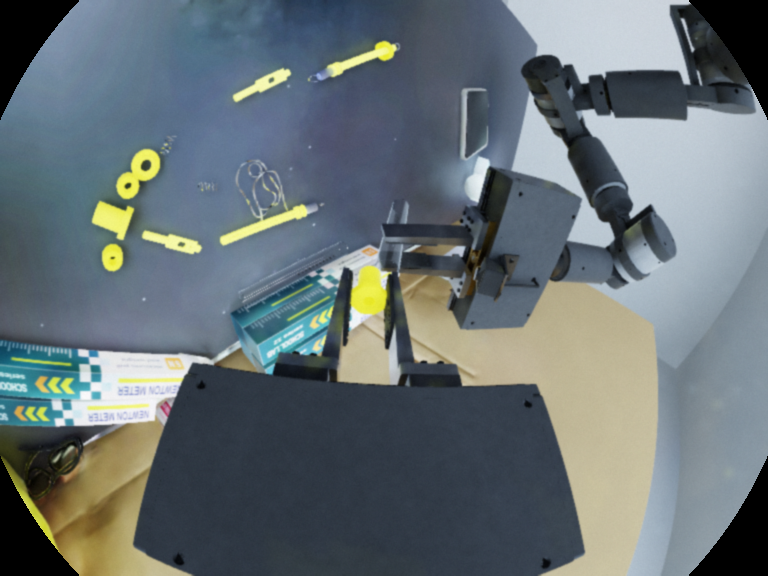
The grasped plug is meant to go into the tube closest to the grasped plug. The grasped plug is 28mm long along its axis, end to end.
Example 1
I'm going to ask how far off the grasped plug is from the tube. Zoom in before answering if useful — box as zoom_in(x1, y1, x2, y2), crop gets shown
zoom_in(320, 230, 420, 330)
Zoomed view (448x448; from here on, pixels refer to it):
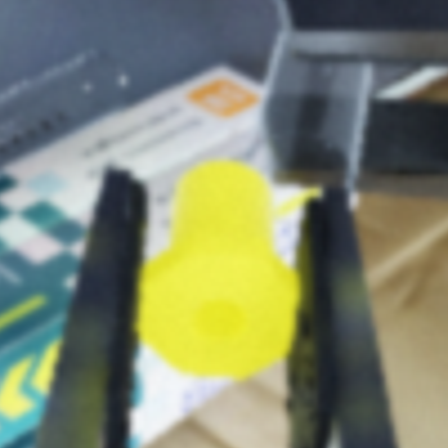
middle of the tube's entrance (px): (297, 180)
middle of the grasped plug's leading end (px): (223, 200)
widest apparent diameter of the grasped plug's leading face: 101 px
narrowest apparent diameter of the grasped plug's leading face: 80 px
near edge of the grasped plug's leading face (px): (233, 159)
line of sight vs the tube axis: 33°
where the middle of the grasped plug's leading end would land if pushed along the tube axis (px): (232, 169)
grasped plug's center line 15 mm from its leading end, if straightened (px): (206, 254)
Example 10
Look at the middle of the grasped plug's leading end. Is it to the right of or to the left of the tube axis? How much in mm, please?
10.8 mm left
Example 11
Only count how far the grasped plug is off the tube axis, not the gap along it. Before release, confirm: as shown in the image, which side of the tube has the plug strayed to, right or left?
Left
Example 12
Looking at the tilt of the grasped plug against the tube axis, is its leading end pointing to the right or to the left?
left
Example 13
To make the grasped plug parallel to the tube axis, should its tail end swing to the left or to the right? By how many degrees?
9° left
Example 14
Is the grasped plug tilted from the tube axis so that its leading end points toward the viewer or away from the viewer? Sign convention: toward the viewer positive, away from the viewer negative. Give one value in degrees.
2
